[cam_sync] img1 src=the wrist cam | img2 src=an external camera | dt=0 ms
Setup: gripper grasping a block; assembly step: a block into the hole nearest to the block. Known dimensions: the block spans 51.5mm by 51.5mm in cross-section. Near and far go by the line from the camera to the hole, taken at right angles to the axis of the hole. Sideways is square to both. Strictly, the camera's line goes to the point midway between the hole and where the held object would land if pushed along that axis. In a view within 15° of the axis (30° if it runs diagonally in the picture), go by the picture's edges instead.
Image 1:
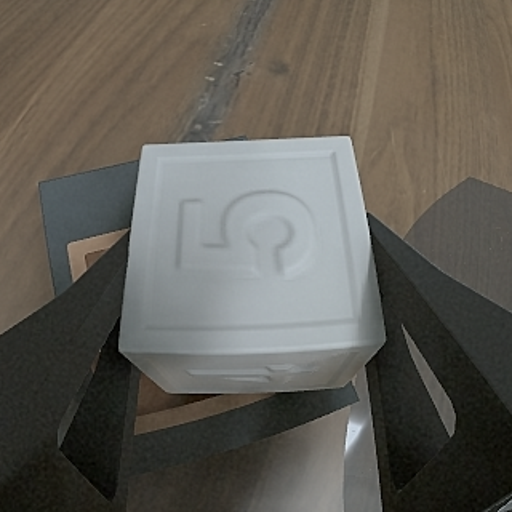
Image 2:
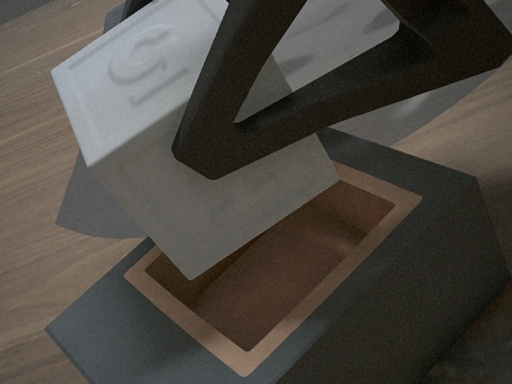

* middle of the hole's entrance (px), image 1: (187, 311)
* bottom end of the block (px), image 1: (253, 311)
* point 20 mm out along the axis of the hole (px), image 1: (187, 293)
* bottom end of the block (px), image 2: (234, 181)
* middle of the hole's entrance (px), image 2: (262, 239)
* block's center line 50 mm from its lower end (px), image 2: (149, 62)
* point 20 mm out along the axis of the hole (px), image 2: (231, 190)
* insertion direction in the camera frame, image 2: [0.42, 0.71, 0.57]
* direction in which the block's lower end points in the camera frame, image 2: [0.42, 0.61, 0.68]
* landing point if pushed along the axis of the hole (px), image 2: (246, 202)
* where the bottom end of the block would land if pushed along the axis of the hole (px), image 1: (249, 319)

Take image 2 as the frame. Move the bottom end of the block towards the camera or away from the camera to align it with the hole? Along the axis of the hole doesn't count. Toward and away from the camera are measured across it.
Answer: towards

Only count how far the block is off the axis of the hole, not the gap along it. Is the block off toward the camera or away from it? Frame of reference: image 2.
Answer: away

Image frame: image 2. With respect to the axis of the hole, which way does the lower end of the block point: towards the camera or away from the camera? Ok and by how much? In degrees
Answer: away, 8°

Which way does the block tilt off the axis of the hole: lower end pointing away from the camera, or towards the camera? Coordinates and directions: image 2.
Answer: away

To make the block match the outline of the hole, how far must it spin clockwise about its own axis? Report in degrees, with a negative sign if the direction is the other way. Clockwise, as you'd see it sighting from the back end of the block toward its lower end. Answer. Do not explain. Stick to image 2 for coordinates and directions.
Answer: -18

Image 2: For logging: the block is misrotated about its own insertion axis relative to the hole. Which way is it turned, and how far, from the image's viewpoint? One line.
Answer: clockwise 18 degrees

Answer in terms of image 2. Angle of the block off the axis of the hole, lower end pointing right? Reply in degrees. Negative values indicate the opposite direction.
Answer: +3

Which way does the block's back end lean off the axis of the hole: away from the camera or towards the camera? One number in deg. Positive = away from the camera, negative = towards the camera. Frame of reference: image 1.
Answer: +2

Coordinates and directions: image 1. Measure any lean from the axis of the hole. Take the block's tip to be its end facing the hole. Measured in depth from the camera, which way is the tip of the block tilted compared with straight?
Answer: Toward the camera
